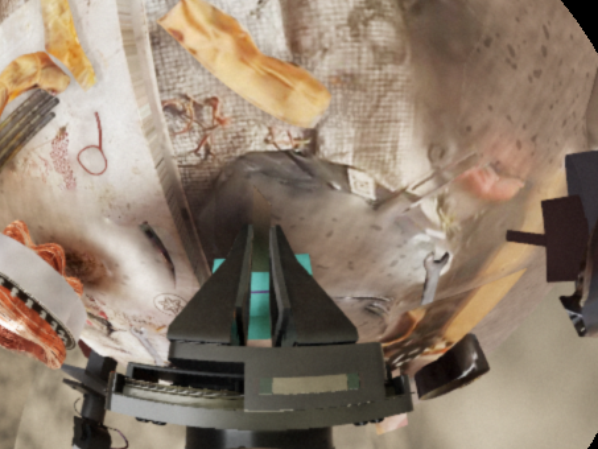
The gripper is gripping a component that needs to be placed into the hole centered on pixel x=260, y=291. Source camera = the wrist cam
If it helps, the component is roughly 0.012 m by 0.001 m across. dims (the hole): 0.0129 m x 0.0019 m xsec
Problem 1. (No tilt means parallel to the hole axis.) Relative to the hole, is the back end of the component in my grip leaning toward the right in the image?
Yes

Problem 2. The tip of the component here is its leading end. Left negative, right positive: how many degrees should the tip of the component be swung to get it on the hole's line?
6°

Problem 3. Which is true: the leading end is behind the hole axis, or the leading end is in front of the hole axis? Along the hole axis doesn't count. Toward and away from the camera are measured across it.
Behind

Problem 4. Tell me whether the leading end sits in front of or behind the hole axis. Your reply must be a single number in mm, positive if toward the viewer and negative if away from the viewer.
-9

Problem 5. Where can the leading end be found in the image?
(259, 271)

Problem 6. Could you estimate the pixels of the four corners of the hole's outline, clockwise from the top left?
(251, 291), (270, 290), (270, 292), (250, 293)

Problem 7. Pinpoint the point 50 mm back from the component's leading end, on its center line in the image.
(260, 210)

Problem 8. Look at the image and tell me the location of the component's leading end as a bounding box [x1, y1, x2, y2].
[250, 271, 268, 272]

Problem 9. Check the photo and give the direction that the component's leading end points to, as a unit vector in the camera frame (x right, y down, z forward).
[-0.03, 0.73, 0.68]

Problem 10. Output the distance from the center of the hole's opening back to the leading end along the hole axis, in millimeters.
10 mm

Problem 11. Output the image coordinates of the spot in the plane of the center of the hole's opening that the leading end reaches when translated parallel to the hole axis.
(261, 281)
